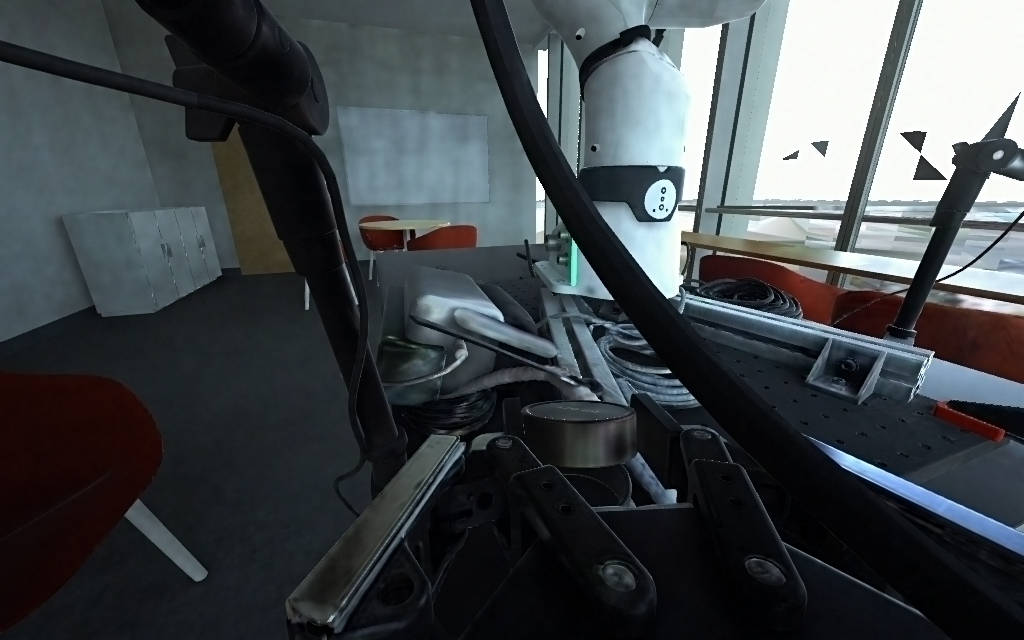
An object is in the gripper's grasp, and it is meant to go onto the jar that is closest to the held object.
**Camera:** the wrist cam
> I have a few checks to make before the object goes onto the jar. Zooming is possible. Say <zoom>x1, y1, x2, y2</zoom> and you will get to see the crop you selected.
<zoom>440, 360, 640, 560</zoom>
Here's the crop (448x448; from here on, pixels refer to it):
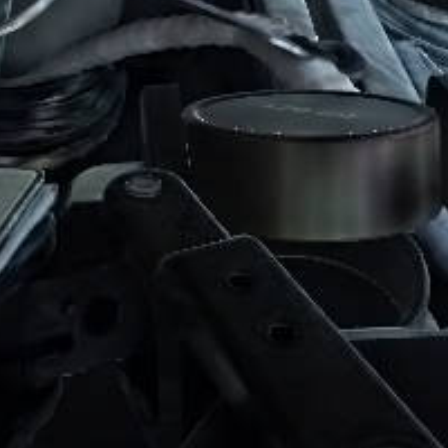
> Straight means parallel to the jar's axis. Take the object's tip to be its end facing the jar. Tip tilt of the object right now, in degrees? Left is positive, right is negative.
-5°
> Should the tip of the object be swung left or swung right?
It should be swung left.
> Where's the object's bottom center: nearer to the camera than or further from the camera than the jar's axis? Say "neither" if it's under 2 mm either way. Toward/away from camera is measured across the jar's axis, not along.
neither
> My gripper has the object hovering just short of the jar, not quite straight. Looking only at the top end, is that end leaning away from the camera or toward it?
Away from the camera.
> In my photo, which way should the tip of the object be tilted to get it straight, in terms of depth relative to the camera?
Away from the camera
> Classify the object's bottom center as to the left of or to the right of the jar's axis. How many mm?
Left, 0.2 mm
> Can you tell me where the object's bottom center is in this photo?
(310, 199)
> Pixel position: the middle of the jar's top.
(307, 259)
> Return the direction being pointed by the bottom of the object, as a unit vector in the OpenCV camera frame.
[0.02, 1.00, -0.05]
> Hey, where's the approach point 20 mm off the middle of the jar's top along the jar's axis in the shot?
(312, 171)
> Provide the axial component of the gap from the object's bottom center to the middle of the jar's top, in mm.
13.9 mm
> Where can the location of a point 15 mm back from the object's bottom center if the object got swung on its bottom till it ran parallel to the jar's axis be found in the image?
(314, 129)
